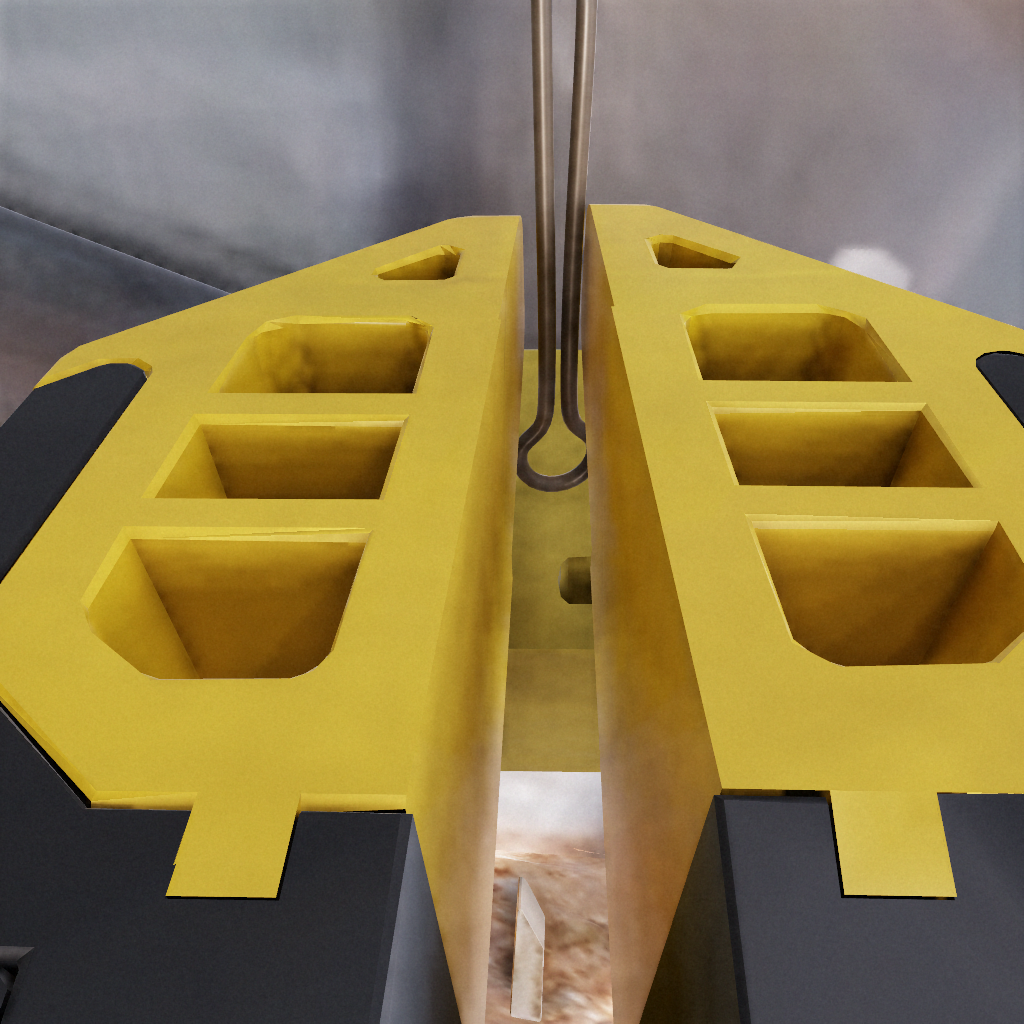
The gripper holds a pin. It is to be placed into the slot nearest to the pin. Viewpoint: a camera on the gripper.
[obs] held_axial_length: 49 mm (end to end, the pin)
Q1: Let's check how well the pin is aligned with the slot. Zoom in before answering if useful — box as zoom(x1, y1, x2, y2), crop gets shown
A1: zoom(300, 190, 910, 800)
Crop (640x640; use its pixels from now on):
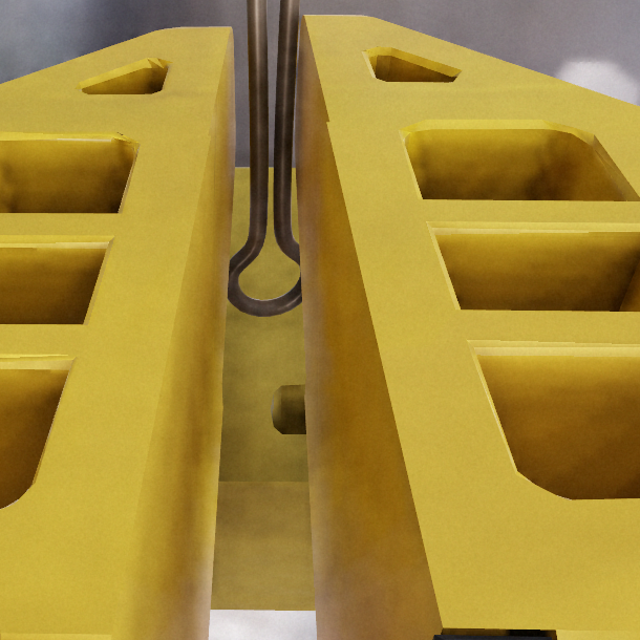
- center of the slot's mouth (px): x=334, y=408
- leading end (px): x=269, y=314
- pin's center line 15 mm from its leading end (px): x=270, y=169
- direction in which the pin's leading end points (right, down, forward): [0.01, 0.76, 0.65]
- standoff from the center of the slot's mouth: 15.5 mm
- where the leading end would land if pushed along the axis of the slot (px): x=267, y=399
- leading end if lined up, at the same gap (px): x=343, y=323
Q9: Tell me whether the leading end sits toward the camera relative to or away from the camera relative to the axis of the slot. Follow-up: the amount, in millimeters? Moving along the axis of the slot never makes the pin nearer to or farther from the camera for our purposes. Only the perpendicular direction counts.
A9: away, 0.4 mm
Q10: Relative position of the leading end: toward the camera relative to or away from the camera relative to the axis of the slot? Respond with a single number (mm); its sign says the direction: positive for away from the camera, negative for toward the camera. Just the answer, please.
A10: 0.4
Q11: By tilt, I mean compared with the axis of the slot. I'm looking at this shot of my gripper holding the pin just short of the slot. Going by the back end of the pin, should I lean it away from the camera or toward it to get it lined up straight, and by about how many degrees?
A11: Toward the camera, 18°
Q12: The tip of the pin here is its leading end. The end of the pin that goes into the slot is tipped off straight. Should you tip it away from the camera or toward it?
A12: away
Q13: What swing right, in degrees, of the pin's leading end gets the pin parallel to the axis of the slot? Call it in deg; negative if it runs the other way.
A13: -1
